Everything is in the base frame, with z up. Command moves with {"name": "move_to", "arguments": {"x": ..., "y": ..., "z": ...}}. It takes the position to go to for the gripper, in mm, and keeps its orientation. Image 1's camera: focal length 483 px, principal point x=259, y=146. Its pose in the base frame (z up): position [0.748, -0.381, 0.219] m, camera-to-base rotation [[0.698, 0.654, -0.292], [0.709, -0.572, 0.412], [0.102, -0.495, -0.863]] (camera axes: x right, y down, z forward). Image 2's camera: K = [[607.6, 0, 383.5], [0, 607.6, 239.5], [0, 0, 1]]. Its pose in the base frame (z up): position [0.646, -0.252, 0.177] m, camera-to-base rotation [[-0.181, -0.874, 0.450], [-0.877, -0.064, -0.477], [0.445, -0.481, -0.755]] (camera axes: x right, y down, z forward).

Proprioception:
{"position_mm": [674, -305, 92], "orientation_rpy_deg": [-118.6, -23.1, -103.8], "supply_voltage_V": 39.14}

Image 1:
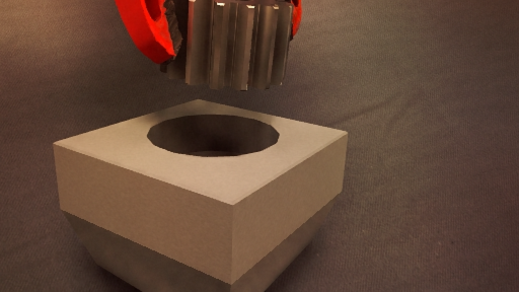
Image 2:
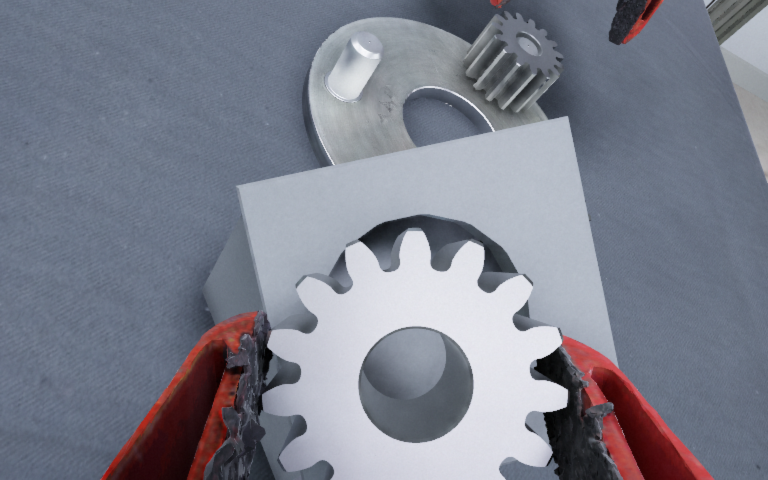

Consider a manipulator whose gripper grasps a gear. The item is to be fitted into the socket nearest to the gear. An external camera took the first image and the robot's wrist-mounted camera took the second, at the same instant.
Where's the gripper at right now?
[674, -305, 92]

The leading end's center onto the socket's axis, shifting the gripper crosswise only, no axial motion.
{"name": "move_to", "arguments": {"x": 675, "y": -310, "z": 96}}

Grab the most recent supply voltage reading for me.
39.14 V
